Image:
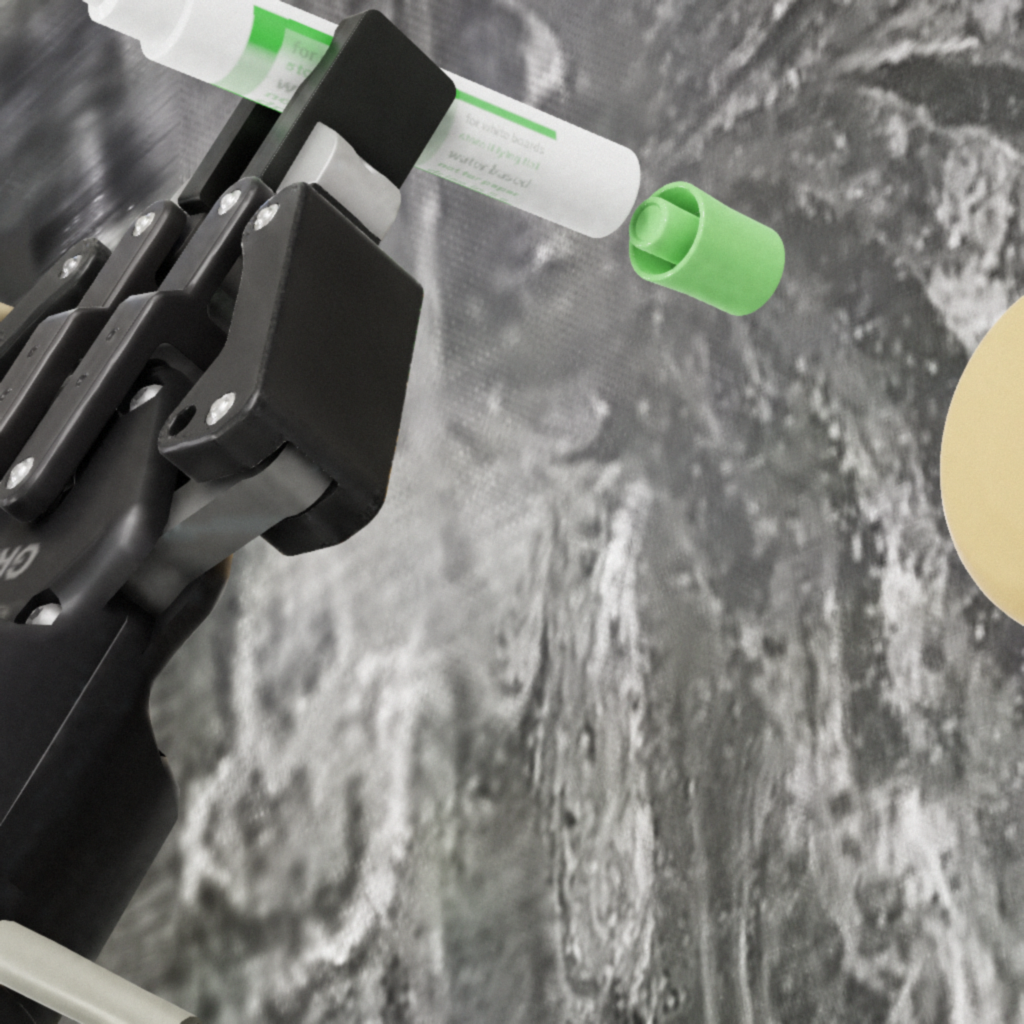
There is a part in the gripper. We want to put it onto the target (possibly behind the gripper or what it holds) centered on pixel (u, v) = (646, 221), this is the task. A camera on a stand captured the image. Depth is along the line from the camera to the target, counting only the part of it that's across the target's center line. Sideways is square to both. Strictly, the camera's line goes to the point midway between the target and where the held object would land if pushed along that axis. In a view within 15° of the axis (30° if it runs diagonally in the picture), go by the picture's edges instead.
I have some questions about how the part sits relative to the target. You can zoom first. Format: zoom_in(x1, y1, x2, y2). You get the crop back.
zoom_in(500, 110, 740, 350)
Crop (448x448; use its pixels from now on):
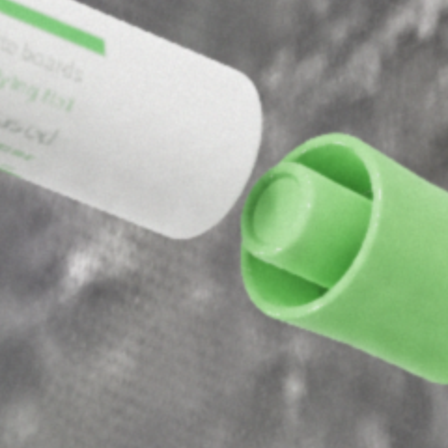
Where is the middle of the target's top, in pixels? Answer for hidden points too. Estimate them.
x=273, y=208
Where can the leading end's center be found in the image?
x=209, y=156
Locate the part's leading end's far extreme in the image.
x=167, y=136
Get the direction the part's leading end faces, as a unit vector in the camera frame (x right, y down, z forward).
[0.80, 0.27, 0.54]
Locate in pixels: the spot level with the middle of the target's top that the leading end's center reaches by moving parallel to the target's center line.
x=242, y=171
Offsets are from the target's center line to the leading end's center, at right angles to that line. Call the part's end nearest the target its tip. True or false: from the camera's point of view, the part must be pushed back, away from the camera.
False
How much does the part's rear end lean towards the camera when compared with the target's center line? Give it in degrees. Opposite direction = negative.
-6
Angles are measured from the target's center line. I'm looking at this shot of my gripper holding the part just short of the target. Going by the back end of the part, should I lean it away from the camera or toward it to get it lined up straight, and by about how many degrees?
Toward the camera, 6°
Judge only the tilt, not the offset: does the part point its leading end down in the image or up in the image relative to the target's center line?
Up
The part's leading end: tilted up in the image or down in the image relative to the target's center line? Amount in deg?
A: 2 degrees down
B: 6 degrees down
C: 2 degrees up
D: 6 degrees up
C
